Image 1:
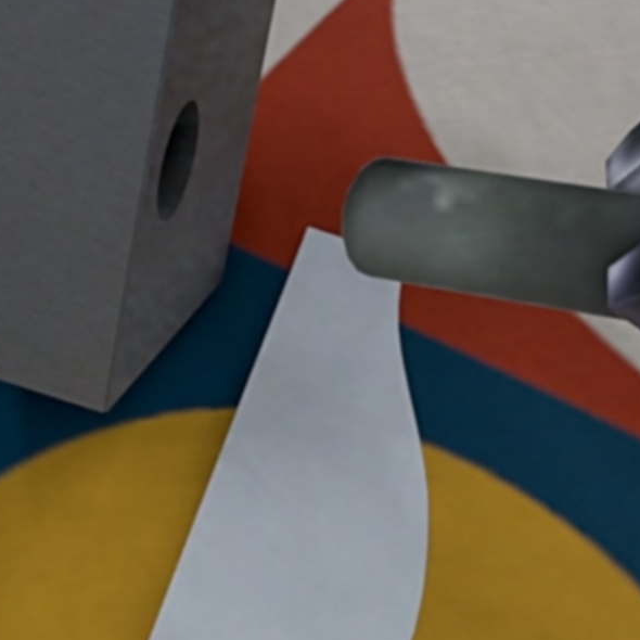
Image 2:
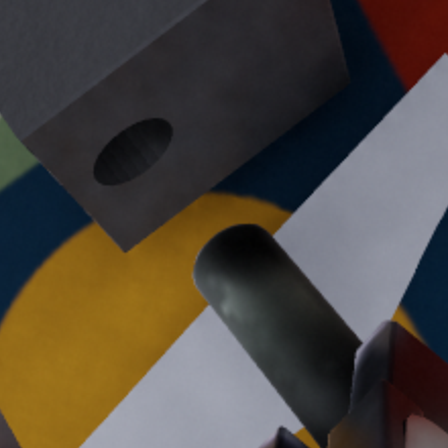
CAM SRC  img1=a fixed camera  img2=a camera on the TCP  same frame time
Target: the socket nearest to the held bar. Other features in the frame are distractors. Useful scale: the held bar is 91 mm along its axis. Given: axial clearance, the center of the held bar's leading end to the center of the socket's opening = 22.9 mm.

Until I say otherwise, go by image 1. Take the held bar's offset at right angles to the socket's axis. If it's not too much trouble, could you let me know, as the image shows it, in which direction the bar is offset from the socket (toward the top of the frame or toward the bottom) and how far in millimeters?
Toward the bottom of the frame, 1.1 mm
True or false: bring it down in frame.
False
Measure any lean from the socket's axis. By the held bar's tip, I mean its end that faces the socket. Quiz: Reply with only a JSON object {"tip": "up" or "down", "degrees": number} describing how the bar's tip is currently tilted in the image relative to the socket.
{"tip": "down", "degrees": 5}
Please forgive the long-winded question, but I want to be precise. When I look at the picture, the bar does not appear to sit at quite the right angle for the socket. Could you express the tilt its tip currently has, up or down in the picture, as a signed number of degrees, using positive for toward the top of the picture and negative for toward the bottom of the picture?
-5°
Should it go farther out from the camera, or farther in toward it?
Farther in toward the camera, 2.6 mm.
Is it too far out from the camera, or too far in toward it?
Too far out from the camera, 2.6 mm.
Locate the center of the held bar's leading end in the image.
(342, 211)
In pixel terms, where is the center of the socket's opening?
(178, 161)
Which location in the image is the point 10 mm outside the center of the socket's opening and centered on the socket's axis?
(248, 178)
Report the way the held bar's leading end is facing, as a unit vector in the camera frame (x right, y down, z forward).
[-0.95, -0.14, 0.26]
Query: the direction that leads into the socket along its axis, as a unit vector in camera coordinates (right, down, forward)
[-0.94, -0.23, 0.26]
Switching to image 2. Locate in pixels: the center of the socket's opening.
(133, 152)
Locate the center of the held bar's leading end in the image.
(218, 242)
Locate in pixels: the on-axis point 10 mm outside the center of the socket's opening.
(164, 192)
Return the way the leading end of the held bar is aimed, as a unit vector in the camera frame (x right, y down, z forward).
[-0.53, -0.67, 0.52]
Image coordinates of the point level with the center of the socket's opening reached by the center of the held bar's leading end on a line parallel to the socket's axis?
(145, 149)
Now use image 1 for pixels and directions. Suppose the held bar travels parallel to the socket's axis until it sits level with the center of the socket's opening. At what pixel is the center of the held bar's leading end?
(181, 170)
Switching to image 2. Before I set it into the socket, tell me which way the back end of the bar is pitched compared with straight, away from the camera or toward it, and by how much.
Toward the camera by 5°
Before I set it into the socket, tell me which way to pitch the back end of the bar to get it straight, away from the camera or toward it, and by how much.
Away from the camera by 5°
